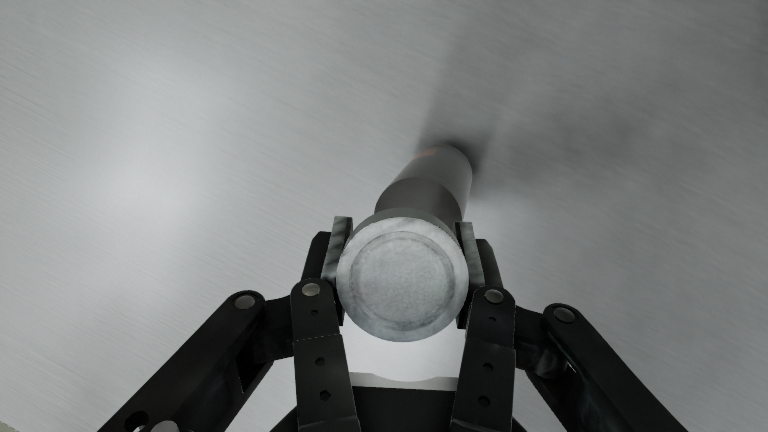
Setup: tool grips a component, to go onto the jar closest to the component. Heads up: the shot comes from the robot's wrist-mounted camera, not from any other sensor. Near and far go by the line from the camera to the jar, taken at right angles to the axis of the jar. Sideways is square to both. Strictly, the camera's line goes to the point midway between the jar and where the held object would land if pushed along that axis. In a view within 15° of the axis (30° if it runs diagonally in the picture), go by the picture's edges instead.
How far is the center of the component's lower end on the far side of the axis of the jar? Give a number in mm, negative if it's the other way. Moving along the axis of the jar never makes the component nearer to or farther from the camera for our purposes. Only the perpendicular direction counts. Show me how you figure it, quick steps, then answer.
Leading end at (401,267), jar at (417,220)
Gap along the axis ≈ 57.0 mm
Pushed straight on, it lands at (426,213)
Its miss has a component of 10.4 px closer to the camera
Scale that way ≈ 2.09 px/mm
Offset = 10.4 / 2.09 = 5.0 mm
Final answer: -5.0
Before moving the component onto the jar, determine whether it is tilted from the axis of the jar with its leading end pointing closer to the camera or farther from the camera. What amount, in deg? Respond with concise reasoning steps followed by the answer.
Leading end at (401,267)
10 mm back along its center line: (402,278)
If it were straight, that would be at (395,280)
The difference has a component of 4.3 px closer to the camera
At about 2.85 px/mm, that's 4.3 / 2.85 = 1.5 mm
Its tail end leans asin(1.5 / 10) = 9° that way, so its leading end points farther from the camera
Final answer: 9° farther
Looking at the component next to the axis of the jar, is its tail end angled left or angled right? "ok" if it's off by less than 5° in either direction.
right
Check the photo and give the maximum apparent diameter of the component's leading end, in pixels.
122
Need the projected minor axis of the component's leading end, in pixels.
115
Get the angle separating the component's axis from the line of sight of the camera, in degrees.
21
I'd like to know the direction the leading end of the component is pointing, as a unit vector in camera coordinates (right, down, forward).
[0.03, -0.25, 0.97]
